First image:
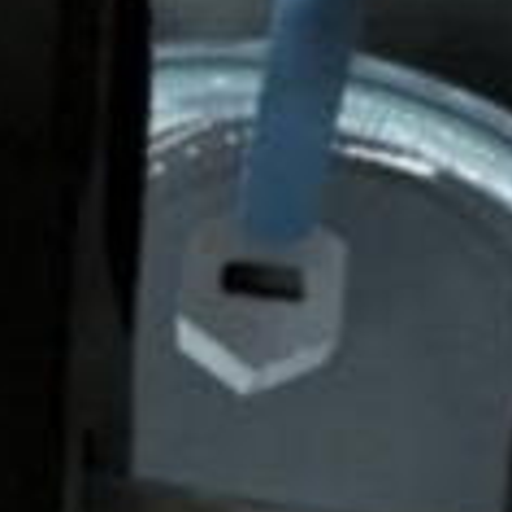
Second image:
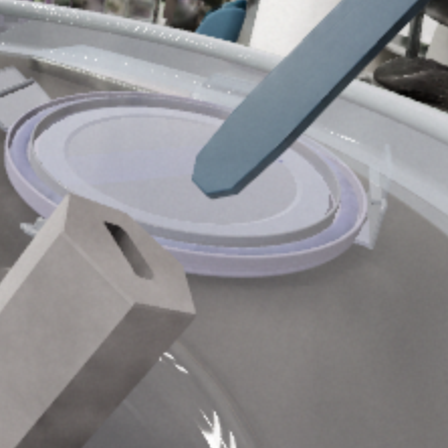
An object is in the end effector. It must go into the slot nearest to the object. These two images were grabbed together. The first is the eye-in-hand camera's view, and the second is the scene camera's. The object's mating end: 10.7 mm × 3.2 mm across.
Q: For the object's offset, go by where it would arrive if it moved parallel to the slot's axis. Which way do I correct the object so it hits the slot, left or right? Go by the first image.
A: left
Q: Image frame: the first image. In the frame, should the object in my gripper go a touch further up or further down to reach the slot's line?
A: down
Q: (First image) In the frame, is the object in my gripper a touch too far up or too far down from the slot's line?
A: up
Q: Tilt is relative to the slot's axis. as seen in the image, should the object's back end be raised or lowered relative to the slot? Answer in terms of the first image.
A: it should be lowered.
